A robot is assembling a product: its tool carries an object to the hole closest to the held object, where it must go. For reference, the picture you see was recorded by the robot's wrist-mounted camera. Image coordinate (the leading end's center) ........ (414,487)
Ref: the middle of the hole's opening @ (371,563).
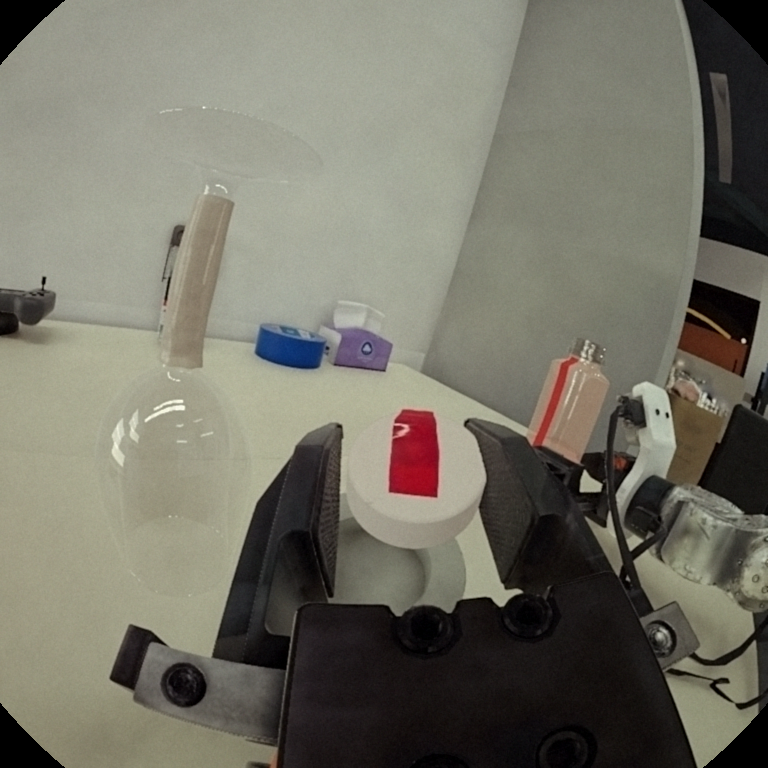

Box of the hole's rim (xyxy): [309, 515, 431, 619]
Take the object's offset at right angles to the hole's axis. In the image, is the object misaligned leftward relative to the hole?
No
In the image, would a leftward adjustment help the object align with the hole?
Yes
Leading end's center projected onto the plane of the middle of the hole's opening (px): (401,537)
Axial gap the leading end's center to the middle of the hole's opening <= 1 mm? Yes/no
No
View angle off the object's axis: 33°
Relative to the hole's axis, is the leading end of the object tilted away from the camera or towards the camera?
Away
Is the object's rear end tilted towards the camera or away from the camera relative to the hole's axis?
Towards
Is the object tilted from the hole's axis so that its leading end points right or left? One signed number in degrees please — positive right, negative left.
4
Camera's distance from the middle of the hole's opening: 12.1 cm
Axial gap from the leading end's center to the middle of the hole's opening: 28.8 mm
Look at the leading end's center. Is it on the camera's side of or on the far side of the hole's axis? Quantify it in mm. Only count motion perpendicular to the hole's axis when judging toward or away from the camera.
13.0 mm to the far side
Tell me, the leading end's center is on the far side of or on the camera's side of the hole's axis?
Far side
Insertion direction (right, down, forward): [-0.10, 0.84, 0.54]
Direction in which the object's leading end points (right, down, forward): [-0.01, 0.76, 0.64]
